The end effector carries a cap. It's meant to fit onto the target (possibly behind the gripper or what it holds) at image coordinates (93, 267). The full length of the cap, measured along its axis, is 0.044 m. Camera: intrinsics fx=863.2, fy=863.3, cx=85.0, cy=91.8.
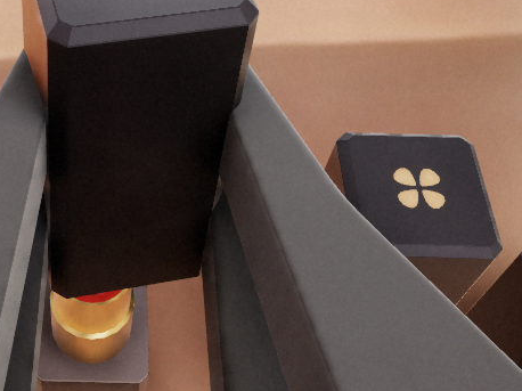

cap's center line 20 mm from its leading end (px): (122, 121)
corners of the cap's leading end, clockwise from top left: (27, 175), (168, 154), (211, 274), (53, 301)
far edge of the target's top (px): (95, 230)
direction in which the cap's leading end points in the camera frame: [-0.02, 0.71, 0.71]
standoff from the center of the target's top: 23.9 mm
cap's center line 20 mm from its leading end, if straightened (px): (120, 139)
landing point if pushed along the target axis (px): (110, 295)
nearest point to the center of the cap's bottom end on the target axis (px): (95, 191)

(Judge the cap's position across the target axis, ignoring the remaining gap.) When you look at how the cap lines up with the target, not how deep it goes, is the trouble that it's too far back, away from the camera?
No

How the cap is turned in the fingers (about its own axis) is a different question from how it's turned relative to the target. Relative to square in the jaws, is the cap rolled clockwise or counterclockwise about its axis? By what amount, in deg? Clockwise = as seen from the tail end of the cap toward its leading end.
13° counterclockwise

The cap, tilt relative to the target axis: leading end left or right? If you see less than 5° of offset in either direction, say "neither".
neither

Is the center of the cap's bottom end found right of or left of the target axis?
right

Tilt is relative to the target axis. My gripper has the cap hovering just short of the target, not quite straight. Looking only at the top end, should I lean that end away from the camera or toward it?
Toward the camera.

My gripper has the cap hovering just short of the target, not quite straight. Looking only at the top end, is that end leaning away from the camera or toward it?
Away from the camera.
